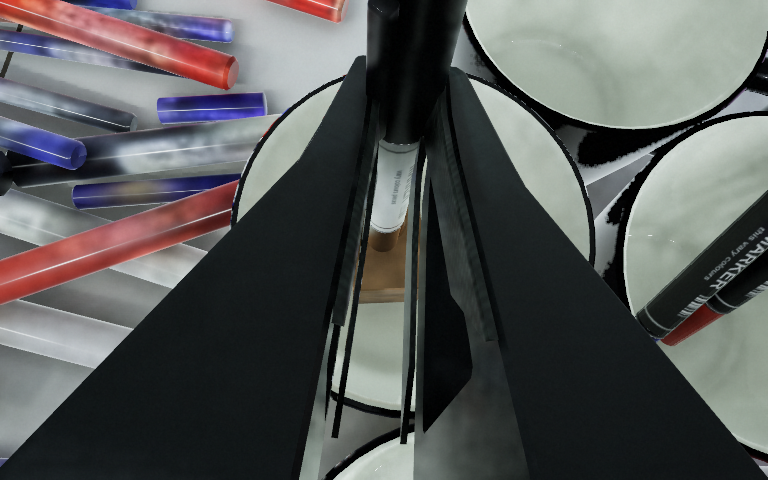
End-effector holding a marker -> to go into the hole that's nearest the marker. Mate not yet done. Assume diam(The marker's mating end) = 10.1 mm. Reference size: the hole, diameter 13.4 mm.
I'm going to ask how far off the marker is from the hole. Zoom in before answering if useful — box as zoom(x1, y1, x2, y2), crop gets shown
zoom(290, 170, 410, 290)
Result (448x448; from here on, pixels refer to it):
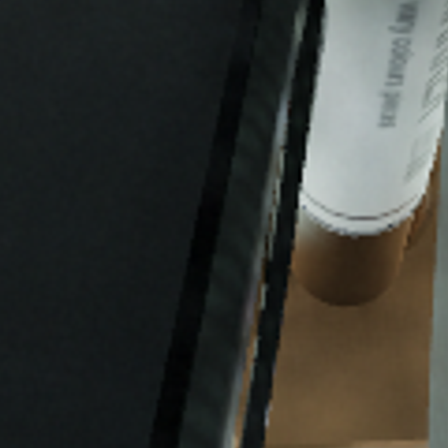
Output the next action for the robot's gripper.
Move the marker 1.2 mm right and 6.7 mm up in the image. Then guide it straight in.
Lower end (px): [345, 253]
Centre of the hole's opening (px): [357, 189]
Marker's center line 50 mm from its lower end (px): [372, 75]
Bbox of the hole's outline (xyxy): [283, 119, 430, 260]
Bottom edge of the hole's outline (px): [357, 261]
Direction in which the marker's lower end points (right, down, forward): [-0.04, 0.24, 0.97]
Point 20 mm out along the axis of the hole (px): [367, 124]
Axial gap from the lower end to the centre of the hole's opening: 2.7 mm
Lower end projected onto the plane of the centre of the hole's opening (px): [344, 260]
